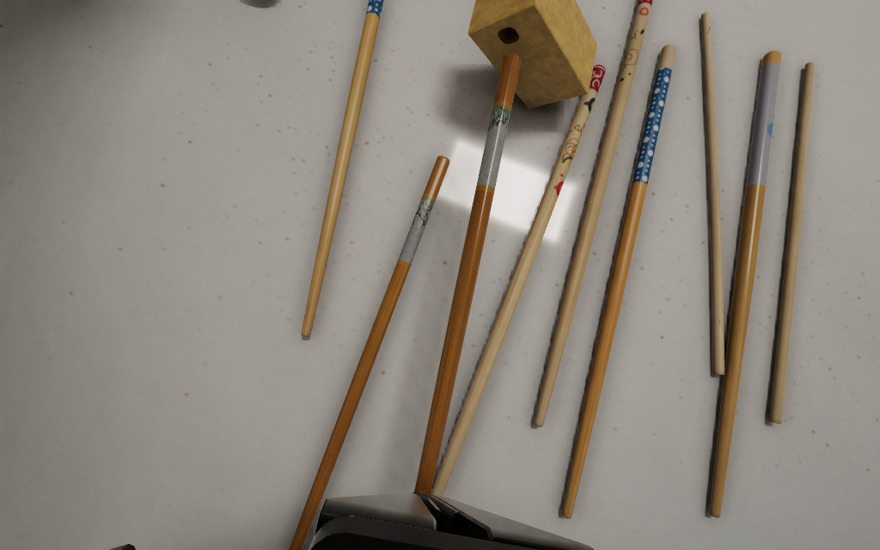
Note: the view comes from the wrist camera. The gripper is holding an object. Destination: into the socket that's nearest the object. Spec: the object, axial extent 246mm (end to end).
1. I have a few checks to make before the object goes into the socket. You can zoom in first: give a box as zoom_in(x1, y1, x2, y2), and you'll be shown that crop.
zoom_in(460, 10, 590, 140)
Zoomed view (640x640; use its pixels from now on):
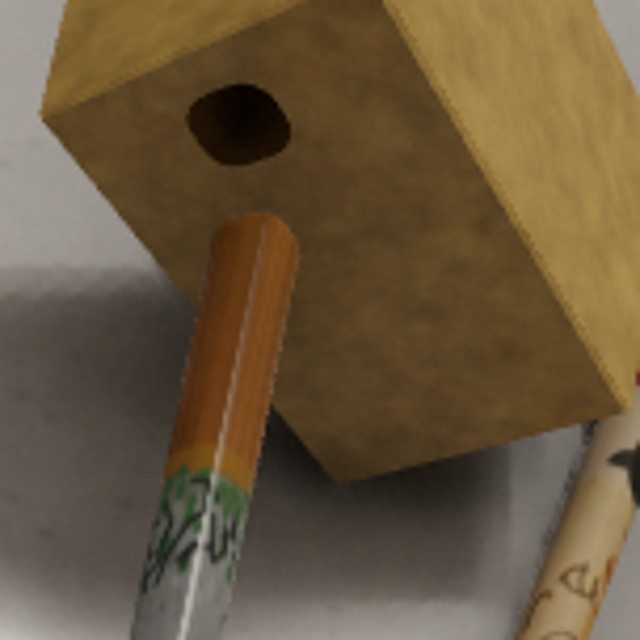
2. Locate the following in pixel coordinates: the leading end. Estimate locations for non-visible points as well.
[257, 238]
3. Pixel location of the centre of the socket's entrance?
[238, 126]
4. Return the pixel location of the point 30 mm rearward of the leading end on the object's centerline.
[188, 573]
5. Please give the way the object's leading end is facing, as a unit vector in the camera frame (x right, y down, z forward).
[0.21, -0.97, 0.13]
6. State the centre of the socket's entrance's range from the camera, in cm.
18.8 cm
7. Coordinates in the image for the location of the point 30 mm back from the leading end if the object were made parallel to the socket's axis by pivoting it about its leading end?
[186, 569]
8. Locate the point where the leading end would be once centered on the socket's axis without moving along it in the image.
[215, 234]
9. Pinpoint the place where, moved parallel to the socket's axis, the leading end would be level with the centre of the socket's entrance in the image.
[281, 130]
